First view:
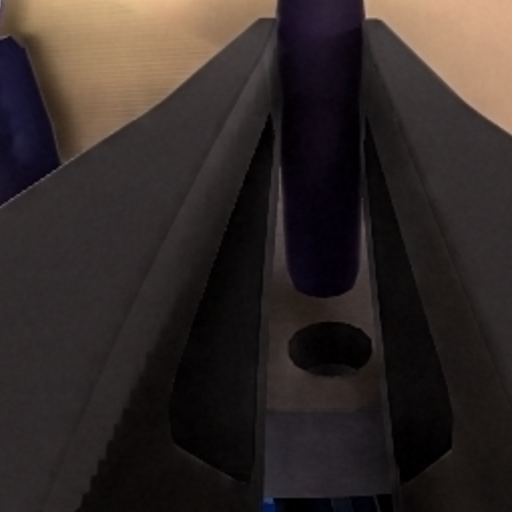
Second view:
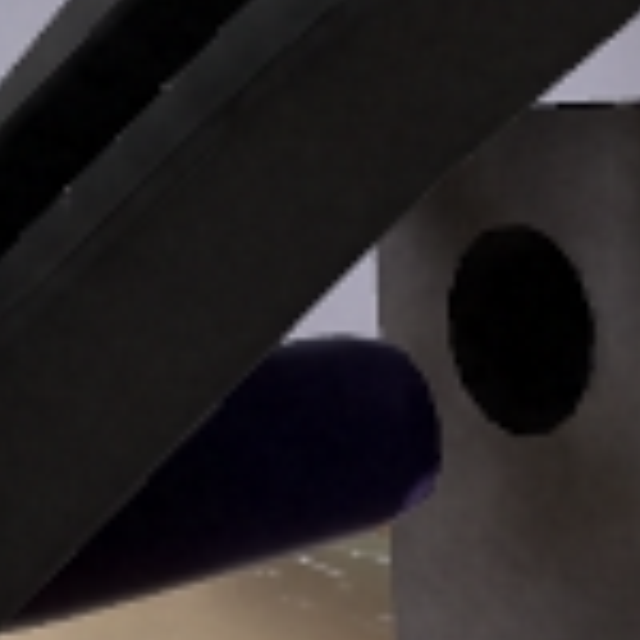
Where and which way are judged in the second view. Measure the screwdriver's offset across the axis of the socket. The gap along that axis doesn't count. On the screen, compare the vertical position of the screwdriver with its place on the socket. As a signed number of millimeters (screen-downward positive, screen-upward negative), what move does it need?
-5 mm

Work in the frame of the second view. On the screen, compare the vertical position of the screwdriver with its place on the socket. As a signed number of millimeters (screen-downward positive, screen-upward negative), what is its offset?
+5 mm

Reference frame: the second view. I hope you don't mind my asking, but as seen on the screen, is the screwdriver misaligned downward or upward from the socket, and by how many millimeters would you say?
Downward, 5 mm

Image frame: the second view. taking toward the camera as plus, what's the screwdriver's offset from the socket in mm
-1 mm
